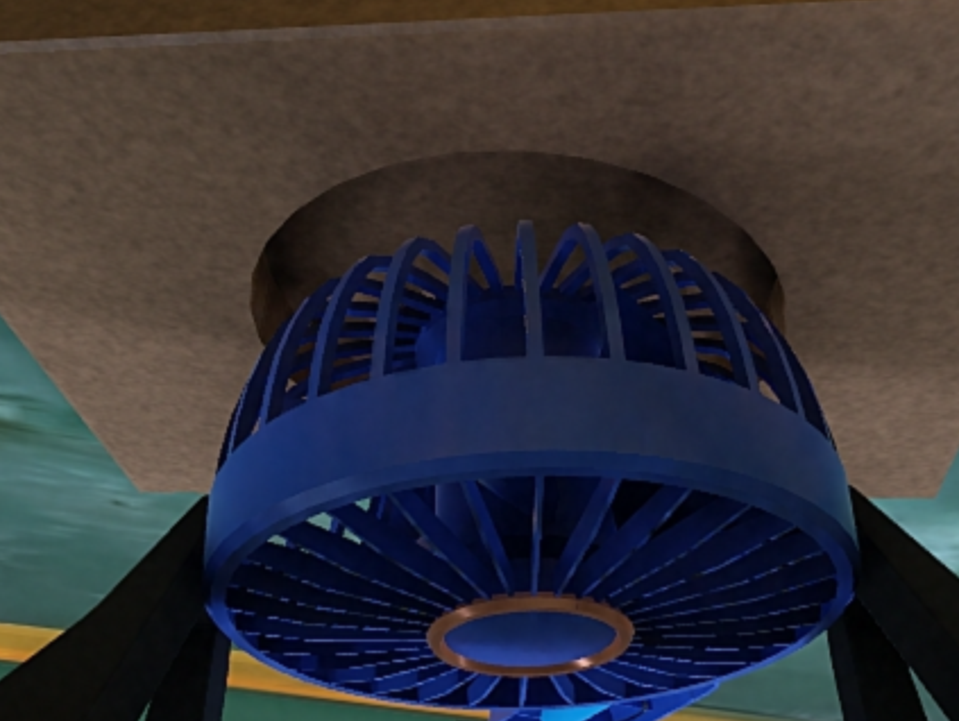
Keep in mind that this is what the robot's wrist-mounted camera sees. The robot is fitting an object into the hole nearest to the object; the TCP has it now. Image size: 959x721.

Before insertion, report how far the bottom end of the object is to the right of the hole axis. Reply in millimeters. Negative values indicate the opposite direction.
0.6
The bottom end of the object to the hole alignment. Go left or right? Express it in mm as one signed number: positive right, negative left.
-0.6
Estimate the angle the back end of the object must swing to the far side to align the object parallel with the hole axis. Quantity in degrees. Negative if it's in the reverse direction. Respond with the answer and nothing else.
1
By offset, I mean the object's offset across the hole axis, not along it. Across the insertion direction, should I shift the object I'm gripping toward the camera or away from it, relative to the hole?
I should shift it away from the camera.
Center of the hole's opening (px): x=514, y=335
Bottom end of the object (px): x=518, y=341
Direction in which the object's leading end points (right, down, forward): [-0.01, -0.84, 0.54]
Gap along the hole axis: 4.4 mm
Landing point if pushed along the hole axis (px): x=519, y=317
